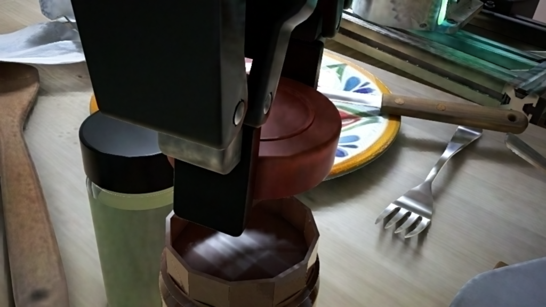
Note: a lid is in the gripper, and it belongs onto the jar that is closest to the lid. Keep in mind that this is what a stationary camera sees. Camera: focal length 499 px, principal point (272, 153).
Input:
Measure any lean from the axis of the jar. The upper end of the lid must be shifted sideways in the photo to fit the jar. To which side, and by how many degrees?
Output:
Left, 2°

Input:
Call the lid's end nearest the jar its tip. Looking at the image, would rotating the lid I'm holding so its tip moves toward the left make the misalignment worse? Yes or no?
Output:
Yes

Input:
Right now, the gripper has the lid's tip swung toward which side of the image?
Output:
Left

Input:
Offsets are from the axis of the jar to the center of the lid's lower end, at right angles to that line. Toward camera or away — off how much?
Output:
19 mm away from the camera.

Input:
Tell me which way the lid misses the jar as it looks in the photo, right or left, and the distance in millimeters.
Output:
Right, 2 millimeters

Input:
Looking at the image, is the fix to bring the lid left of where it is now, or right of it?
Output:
The fix is to bring it left.
